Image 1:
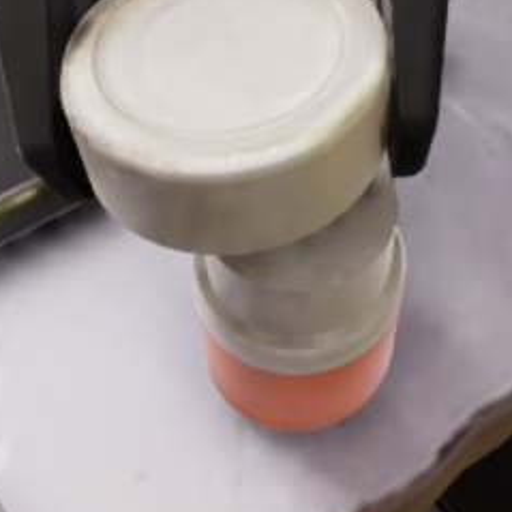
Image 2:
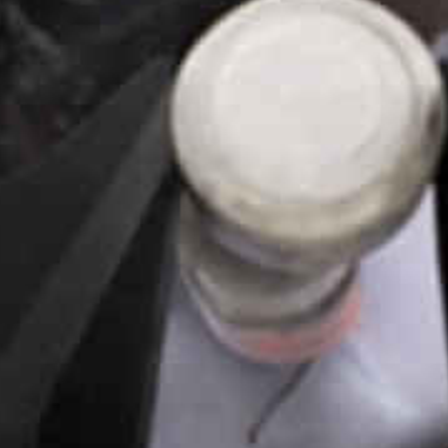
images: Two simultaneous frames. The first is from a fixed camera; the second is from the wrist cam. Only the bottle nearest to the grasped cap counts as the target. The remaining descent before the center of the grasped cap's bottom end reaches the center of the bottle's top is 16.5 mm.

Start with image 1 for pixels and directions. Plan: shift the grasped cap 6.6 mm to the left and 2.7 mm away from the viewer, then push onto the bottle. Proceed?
Not yet. That move goes the wrong way. Swing the grasped cap's top 3.2 degrees to the right, pivoting on its bottom. Shift the grasped cap 6.6 mm to the right and 2.7 mm away from the viewer. Then slide it straight on.
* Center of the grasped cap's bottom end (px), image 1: (239, 128)
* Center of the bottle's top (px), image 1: (299, 201)
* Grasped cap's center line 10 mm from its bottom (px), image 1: (229, 57)
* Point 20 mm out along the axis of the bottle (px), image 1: (301, 84)
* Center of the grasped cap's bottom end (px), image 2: (307, 149)
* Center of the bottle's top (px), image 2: (266, 213)
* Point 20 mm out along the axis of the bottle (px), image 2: (250, 158)
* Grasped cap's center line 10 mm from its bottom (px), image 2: (307, 115)
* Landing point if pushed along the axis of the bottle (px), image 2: (314, 195)
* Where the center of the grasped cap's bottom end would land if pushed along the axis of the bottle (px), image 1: (244, 222)
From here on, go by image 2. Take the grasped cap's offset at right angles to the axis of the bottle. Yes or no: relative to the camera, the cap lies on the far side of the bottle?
Yes
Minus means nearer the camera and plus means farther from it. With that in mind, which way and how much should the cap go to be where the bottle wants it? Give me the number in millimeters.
-1.3 mm
